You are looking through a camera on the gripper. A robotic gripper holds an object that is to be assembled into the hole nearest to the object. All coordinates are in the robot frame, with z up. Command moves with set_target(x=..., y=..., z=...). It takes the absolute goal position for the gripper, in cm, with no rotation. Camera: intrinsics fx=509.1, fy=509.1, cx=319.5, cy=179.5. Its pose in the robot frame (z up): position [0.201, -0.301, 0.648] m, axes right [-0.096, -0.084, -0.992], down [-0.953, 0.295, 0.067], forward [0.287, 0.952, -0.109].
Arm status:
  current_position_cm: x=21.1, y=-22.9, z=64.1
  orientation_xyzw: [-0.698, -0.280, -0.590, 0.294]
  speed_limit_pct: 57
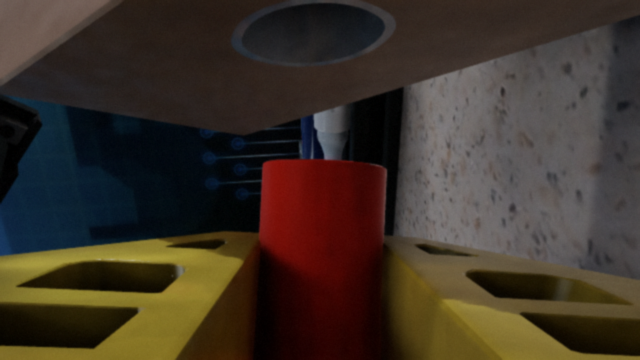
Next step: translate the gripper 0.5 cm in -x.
set_target(x=20.6, y=-22.9, z=64.1)

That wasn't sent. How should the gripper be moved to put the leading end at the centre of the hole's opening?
set_target(x=22.8, y=-23.2, z=64.1)

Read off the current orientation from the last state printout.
[-0.698, -0.280, -0.590, 0.294]
